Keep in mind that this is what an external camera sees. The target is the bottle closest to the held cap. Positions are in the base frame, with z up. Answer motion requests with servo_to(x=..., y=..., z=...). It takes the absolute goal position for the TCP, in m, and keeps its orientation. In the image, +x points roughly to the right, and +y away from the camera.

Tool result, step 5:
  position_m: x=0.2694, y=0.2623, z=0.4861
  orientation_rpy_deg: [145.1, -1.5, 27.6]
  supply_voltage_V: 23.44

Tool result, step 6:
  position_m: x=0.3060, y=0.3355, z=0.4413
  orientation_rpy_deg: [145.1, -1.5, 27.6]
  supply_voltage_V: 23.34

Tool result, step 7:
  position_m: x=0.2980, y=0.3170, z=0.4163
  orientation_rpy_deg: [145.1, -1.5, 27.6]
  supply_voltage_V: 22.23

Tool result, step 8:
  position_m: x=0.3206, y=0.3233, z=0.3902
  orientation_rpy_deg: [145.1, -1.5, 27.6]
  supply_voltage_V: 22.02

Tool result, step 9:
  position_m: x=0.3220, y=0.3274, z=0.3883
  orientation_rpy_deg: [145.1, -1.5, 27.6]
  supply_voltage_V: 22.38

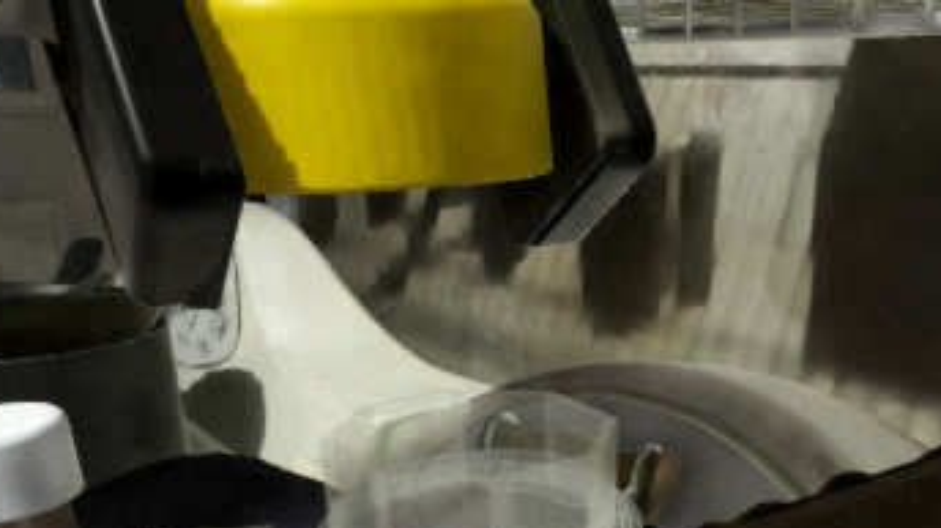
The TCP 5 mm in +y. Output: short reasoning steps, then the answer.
Now at x=0.3220, y=0.3274, z=0.3883
Move by x=0.0000, y=0.0050, z=0.0000
x: 0.3220 + 0.0000 = 0.3220
y: 0.3274 + 0.0050 = 0.3324
z: 0.3883 + 0.0000 = 0.3883
Final answer: servo_to(x=0.3220, y=0.3324, z=0.3883)
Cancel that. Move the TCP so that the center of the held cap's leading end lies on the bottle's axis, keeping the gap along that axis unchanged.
servo_to(x=0.3310, y=0.3228, z=0.3883)
